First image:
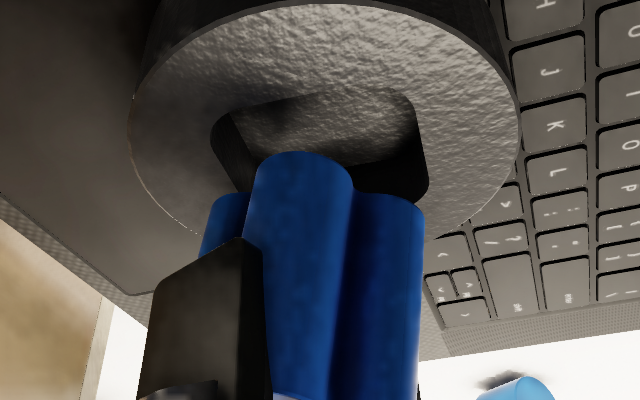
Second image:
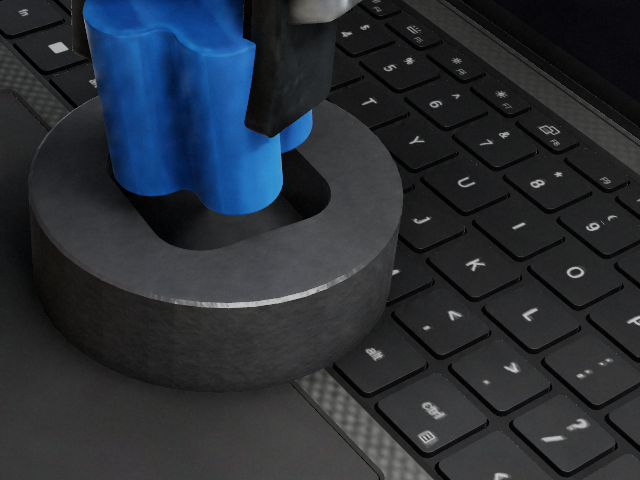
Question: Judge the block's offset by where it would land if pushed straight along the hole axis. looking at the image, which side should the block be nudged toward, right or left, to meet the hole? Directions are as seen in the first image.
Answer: right

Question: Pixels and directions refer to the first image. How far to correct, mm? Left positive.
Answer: -2 mm

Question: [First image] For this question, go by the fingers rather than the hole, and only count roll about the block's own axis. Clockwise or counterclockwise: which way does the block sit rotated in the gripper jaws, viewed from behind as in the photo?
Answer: Counterclockwise

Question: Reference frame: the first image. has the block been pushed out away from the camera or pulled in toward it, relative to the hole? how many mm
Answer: pushed out away from the camera, 3 mm

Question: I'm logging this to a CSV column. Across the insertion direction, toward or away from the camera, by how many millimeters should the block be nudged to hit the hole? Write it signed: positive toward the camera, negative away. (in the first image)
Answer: 3

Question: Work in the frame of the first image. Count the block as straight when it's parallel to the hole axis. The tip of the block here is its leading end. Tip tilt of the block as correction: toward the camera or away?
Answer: As correction, the tip should be tilted 4° away from the camera.

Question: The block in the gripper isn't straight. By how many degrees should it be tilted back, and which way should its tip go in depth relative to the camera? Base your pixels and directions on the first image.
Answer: 4°, tip away from the camera

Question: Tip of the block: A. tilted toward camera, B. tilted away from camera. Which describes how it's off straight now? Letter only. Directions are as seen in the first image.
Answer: A

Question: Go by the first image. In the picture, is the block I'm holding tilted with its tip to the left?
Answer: No
